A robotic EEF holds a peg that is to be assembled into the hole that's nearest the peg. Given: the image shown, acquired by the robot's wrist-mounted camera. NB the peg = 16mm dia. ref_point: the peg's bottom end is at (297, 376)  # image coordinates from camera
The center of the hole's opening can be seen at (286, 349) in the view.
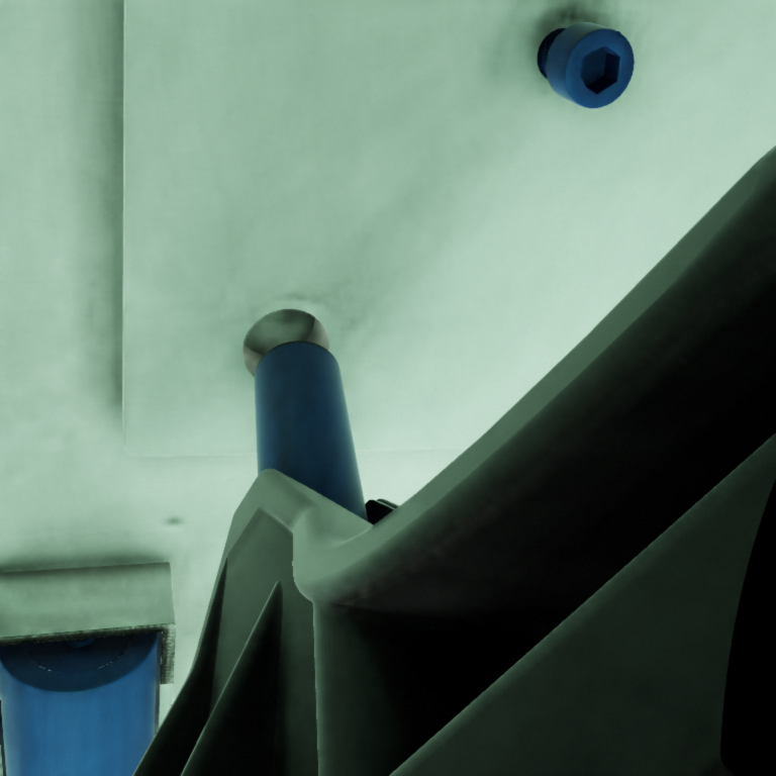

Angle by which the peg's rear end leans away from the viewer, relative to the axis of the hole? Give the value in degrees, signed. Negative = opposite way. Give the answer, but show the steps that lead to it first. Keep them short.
If it were straight, the peg would be seen about 30° from end-on
It's seen about 33° from end-on
Its rear end leans 33 - 30 = 3° away from the viewer, so its leading end points toward the viewer
Final answer: +3

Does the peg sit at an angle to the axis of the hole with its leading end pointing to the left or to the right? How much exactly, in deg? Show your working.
Leading end at (297, 376)
30 mm back along its center line: (309, 480)
If it were straight, that would be at (332, 466)
The difference has a component of 26.8 px to the left
At about 6.39 px/mm, that's 26.8 / 6.39 = 4.2 mm
Its rear end leans asin(4.2 / 30) = 8° that way, so its leading end points to the right
Final answer: right, 8 degrees

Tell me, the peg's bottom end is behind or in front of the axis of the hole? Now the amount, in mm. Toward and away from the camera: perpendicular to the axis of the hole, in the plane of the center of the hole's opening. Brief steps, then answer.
Leading end at (297, 376), hole at (286, 349)
Gap along the axis ≈ 9.9 mm
Pushed straight in, it lands at (288, 352)
Its miss has a component of 3.4 px away from the viewer
Scale that way ≈ 4.52 px/mm
Offset = 3.4 / 4.52 = 0.8 mm
Final answer: behind, 0.8 mm
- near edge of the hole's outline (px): (272, 312)
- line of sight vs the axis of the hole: 29 degrees
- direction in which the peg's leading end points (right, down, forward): [-0.14, -0.56, 0.82]
